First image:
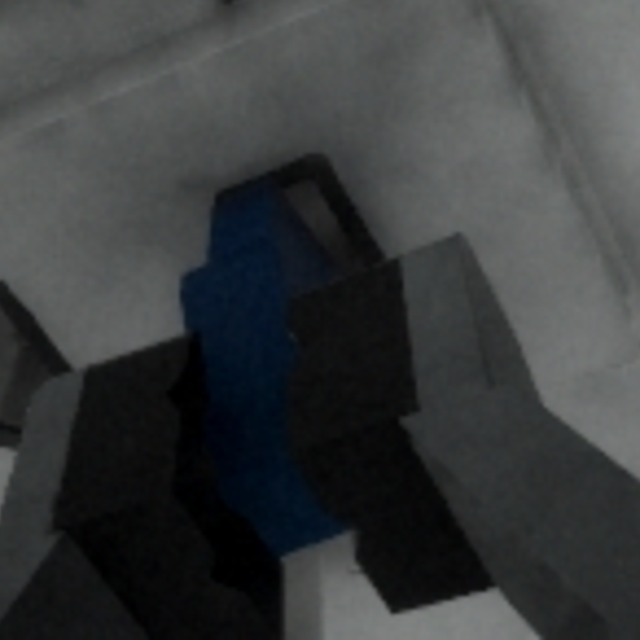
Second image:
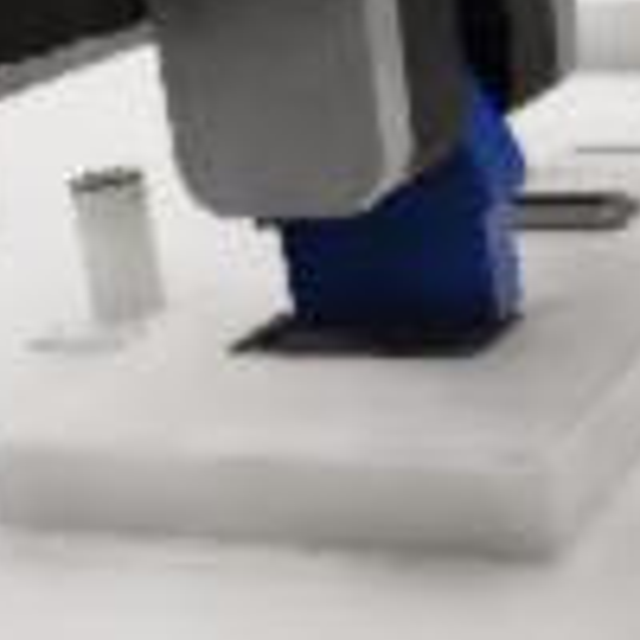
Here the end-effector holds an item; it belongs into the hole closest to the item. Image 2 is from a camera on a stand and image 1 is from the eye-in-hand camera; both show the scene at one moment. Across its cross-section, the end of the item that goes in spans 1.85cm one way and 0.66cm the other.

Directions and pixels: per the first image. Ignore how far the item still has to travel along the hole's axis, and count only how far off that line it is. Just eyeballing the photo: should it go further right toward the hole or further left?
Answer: It should go further right.
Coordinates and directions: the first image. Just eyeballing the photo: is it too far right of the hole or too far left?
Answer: It's too far left.
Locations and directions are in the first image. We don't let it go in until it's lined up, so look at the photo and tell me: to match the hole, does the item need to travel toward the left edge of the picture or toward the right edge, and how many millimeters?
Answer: Toward the right edge, 2.9 mm
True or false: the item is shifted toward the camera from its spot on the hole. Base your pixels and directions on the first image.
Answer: True
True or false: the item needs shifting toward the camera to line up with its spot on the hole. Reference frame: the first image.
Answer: False
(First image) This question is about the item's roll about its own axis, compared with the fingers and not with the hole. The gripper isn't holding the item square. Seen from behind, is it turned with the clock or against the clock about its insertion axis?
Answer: It's turned against the clock.
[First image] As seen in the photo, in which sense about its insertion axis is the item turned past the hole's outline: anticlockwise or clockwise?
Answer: anticlockwise
